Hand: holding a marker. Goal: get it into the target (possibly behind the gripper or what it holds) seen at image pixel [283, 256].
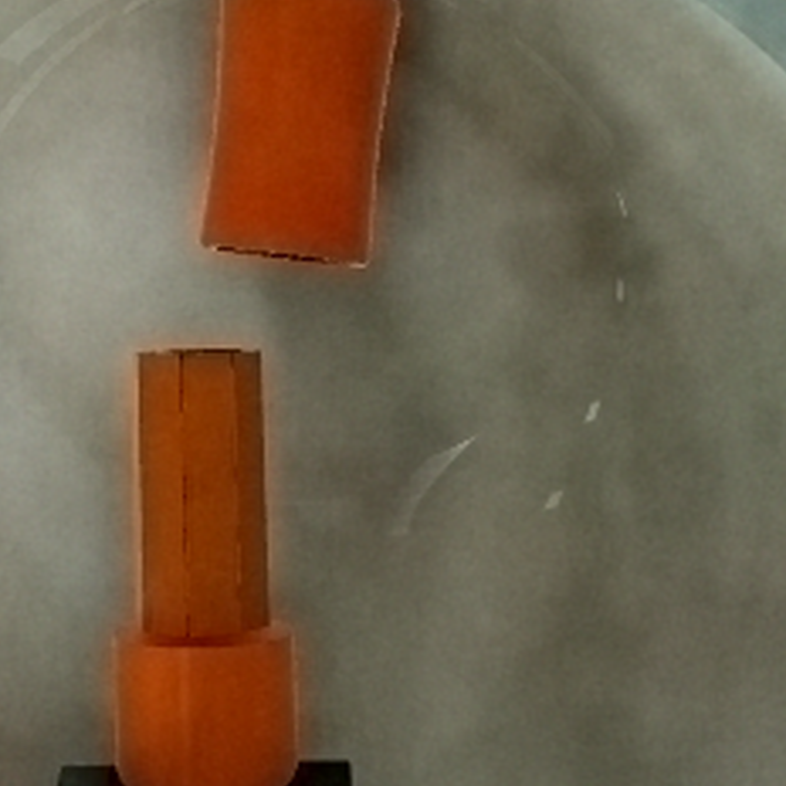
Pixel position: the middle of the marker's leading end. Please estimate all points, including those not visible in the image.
[195, 351]
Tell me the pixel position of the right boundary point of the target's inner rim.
[356, 265]
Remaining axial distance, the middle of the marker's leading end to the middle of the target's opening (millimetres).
10.5 mm
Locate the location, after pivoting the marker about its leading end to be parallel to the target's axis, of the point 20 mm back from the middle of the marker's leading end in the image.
[171, 555]
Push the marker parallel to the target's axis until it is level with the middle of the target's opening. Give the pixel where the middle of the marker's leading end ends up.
[207, 246]
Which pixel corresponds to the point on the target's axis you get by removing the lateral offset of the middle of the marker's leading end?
[272, 360]
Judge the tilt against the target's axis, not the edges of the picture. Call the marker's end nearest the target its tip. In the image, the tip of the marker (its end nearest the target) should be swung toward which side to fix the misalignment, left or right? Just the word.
right
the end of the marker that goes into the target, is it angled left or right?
left
